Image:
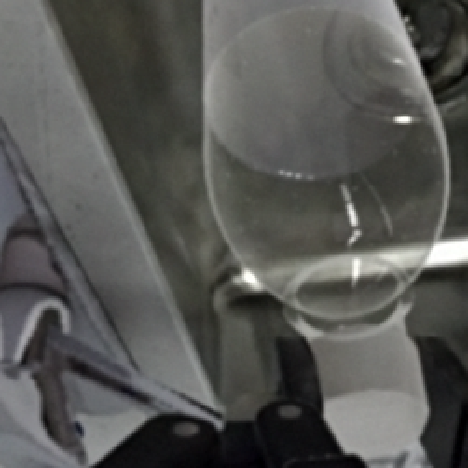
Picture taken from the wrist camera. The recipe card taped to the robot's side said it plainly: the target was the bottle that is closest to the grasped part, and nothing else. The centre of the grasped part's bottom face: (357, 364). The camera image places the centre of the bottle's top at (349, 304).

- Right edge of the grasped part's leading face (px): (418, 355)
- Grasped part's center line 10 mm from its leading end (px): (361, 399)
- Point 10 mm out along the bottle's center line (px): (353, 337)
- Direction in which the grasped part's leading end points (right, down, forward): [0.02, -0.79, 0.62]
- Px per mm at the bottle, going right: 4.0
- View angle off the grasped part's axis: 54 deg
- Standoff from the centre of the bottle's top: 18 mm
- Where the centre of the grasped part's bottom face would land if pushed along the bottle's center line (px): (348, 304)
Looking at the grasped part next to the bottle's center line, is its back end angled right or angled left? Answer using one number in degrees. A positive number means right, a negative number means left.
0
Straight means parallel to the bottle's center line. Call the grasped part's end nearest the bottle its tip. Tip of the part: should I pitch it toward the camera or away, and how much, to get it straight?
Toward, 4°
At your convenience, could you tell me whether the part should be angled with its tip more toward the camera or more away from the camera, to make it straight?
Toward
